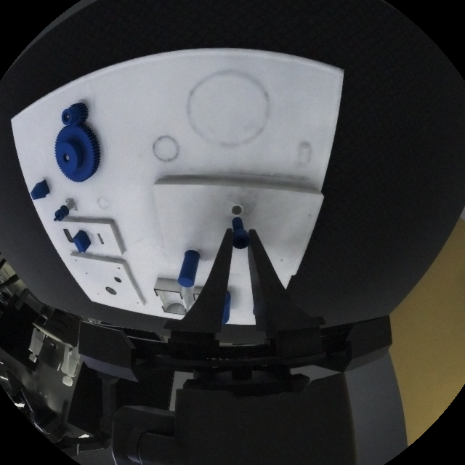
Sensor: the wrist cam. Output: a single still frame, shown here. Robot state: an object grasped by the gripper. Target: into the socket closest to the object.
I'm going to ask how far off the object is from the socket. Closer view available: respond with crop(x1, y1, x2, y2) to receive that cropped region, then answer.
crop(190, 170, 290, 270)
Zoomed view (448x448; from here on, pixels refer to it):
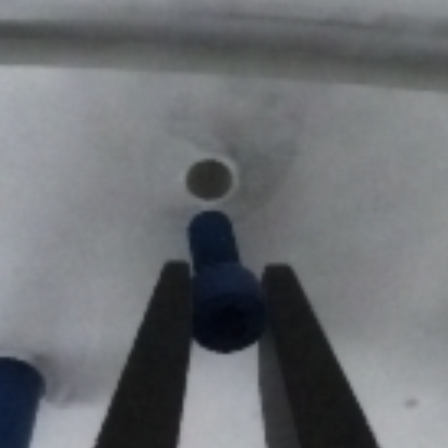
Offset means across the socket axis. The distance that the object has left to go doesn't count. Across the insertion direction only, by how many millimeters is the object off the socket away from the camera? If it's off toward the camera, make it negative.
+2.2 mm
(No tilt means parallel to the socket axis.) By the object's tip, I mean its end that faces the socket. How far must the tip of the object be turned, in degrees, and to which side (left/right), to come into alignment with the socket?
7 degrees, right
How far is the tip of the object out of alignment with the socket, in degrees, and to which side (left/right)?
7 degrees, left
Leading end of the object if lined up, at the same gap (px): (208, 217)
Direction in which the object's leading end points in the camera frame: [-0.09, -0.59, 0.80]
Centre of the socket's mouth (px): (209, 180)
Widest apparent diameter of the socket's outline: 46 px
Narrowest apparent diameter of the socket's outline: 39 px
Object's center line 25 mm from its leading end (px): (226, 312)
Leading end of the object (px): (209, 227)
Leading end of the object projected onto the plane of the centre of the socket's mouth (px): (210, 190)
